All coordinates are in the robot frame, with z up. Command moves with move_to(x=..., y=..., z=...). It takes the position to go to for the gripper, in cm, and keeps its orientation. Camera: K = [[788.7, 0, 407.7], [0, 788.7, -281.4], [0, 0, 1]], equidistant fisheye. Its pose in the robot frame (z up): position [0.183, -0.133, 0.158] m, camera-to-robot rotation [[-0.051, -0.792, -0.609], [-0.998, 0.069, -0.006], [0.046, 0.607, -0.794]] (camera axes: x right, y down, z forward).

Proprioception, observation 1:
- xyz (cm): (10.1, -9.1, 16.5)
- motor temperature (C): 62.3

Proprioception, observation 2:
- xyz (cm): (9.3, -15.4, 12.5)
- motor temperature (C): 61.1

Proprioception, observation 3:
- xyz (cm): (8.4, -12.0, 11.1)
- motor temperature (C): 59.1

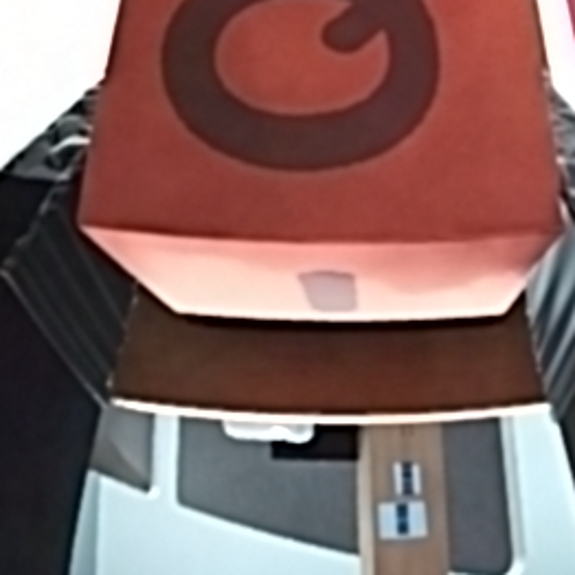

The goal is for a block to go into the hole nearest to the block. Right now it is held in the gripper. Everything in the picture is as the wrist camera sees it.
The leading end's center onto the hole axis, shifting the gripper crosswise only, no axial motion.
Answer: move_to(x=8.4, y=-12.0, z=10.8)
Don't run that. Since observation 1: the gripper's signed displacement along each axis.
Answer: (-1.7, -2.9, -5.4)
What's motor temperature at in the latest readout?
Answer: 59.1 C
